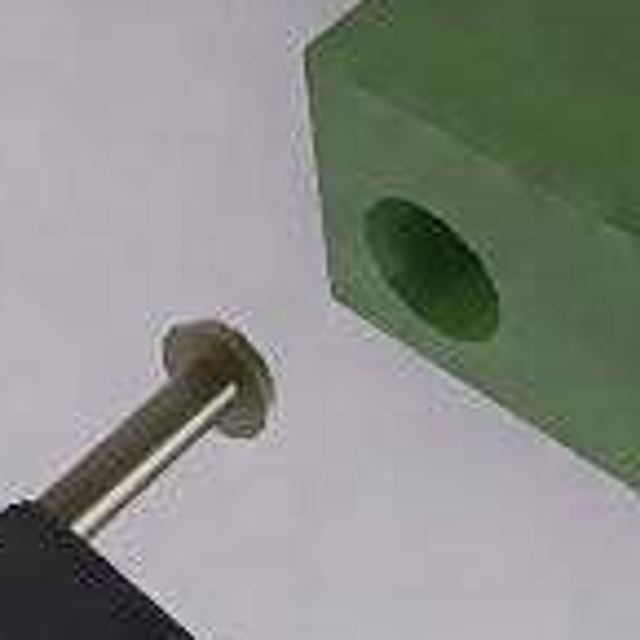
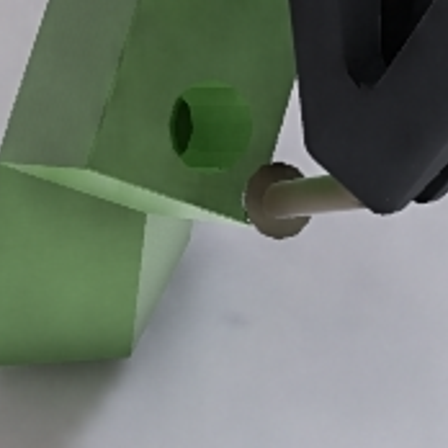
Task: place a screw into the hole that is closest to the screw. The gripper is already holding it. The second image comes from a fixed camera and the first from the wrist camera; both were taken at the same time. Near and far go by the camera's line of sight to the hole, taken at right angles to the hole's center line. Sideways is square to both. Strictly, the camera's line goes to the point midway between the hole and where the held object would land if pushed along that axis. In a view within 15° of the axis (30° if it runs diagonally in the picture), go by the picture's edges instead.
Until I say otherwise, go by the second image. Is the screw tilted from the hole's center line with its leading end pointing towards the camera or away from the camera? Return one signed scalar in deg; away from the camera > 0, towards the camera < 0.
5
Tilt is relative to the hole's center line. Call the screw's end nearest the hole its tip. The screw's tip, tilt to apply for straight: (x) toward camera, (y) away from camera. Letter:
x
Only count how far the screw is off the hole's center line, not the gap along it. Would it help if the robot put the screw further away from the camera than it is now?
No
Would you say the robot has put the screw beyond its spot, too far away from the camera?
Yes
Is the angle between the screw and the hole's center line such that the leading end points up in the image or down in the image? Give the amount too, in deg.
down, 6°
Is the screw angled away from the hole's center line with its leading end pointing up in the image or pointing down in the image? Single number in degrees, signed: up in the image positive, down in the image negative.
-6
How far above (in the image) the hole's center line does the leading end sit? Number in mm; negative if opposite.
-9.8
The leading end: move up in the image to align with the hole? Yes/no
yes
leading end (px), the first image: [237, 360]
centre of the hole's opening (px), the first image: [431, 270]
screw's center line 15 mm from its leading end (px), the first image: [108, 478]
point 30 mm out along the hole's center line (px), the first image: [154, 525]
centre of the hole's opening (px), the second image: [211, 126]
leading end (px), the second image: [269, 201]
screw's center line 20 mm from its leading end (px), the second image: [340, 191]
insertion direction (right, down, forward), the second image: [-0.50, 0.05, 0.86]
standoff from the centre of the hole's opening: 12.8 mm
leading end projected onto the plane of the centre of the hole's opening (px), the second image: [223, 197]
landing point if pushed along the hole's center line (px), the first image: [347, 262]
